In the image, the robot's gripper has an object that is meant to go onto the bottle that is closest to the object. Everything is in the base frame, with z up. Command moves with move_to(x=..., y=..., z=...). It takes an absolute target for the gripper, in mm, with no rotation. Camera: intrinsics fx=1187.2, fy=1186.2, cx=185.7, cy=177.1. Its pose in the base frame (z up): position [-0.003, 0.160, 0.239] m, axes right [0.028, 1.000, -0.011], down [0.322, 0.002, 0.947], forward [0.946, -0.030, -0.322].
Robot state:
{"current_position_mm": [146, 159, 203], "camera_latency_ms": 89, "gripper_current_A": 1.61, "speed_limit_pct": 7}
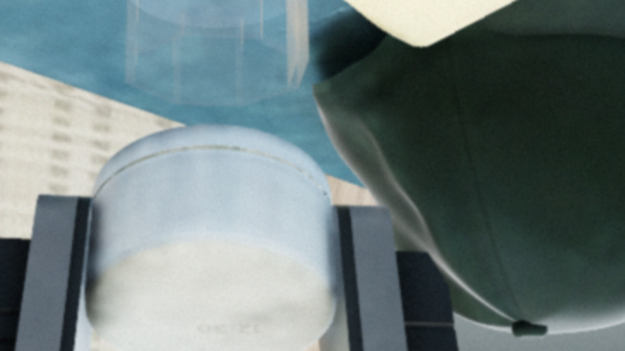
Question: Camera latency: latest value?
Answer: 89 ms
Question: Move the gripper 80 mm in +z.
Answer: move_to(x=146, y=159, z=283)
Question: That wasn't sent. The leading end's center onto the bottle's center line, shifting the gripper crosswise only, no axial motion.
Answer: move_to(x=147, y=159, z=203)
